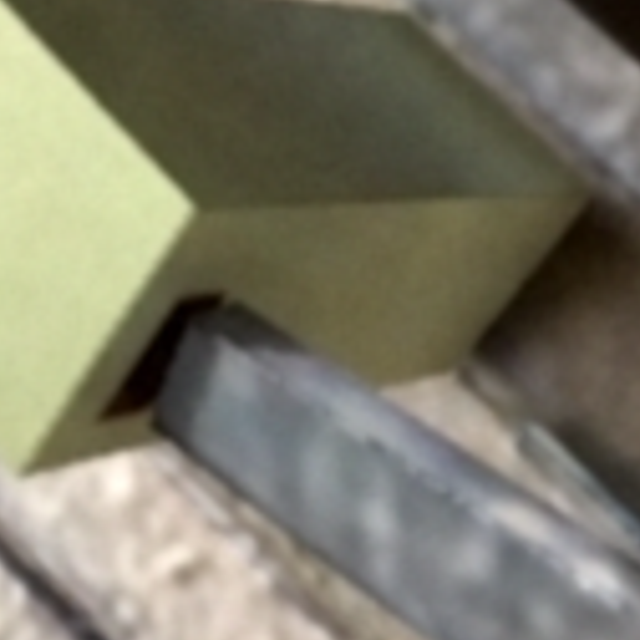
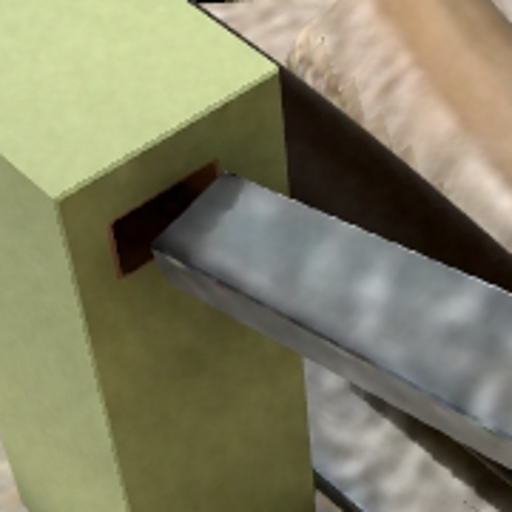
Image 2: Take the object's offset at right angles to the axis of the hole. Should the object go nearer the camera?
Yes

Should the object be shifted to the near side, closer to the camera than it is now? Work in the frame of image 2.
Yes

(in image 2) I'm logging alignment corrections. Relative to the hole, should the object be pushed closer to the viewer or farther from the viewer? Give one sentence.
It should be pushed closer to the viewer.

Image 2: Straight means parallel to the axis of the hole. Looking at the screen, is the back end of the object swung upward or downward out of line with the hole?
upward

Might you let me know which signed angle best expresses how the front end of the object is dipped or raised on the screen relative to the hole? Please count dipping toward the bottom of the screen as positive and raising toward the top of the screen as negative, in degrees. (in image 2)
+11°

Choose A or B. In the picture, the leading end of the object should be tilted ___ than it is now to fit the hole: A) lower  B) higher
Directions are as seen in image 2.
B

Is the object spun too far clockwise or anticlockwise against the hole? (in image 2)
anticlockwise

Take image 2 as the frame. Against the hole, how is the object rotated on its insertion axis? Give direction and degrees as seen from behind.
Anticlockwise 12°

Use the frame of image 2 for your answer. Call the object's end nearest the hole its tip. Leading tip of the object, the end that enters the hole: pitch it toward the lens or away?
Away

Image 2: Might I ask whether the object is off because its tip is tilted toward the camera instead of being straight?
Yes

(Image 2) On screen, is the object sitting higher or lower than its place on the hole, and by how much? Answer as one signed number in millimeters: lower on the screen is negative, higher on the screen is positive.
+1.3 mm

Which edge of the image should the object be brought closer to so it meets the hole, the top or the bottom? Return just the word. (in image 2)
bottom

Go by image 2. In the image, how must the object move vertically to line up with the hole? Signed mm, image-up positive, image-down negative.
-1.3 mm
